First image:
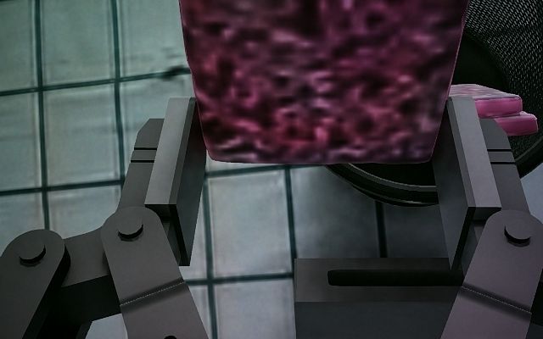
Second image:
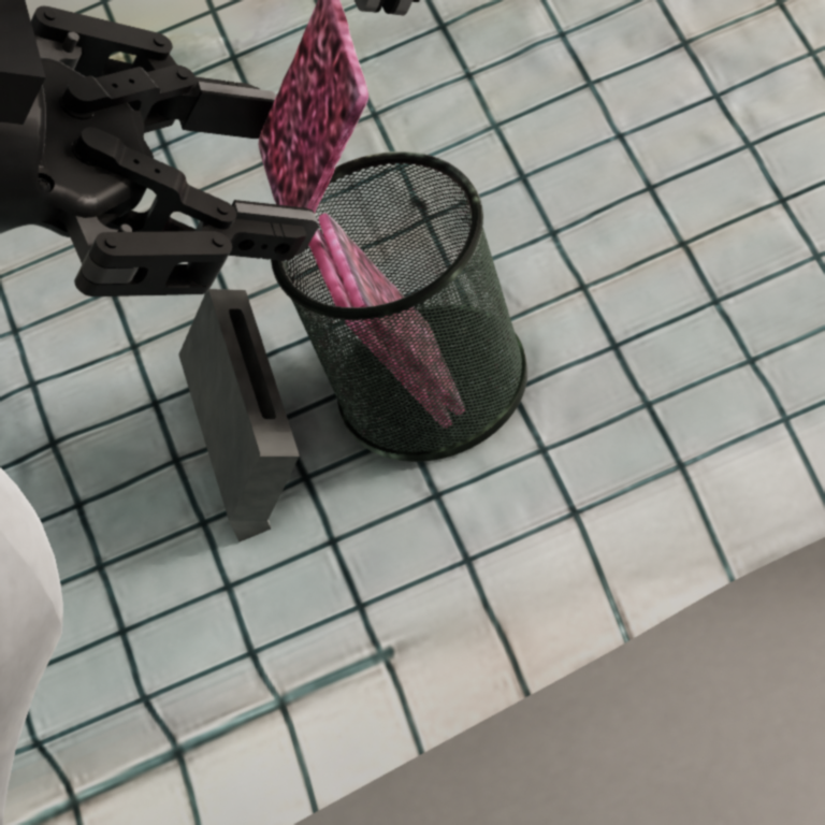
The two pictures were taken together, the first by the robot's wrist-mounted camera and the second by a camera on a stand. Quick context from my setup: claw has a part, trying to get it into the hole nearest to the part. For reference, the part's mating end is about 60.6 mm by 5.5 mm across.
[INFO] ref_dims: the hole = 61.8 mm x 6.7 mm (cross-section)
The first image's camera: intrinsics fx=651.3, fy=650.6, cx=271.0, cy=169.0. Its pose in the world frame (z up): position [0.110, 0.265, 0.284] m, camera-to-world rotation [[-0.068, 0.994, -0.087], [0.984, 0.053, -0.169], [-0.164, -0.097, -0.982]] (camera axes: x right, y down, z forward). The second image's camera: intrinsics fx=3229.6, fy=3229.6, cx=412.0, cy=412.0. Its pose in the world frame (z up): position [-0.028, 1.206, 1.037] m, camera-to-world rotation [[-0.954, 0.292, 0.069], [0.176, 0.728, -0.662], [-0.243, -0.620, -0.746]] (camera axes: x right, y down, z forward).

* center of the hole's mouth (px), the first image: [417, 277]
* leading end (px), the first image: [319, 159]
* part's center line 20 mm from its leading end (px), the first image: [320, 107]
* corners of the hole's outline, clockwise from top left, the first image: [327, 269], [505, 268], [509, 286], [327, 286]
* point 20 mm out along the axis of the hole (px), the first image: [424, 246]
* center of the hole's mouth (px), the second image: [252, 363]
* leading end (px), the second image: [277, 196]
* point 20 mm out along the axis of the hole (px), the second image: [266, 331]
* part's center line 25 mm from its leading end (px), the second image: [295, 153]
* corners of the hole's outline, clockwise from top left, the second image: [227, 308], [241, 308], [277, 419], [262, 418]
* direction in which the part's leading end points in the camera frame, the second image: [-0.33, 0.64, 0.69]
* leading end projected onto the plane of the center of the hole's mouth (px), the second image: [229, 303]
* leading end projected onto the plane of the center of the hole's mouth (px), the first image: [319, 282]

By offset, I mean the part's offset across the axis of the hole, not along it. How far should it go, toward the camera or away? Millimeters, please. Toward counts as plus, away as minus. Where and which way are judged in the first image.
-7.3 mm

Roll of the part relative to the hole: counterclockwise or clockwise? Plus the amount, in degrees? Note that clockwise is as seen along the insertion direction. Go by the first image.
1° clockwise

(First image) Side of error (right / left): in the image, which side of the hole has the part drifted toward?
Left
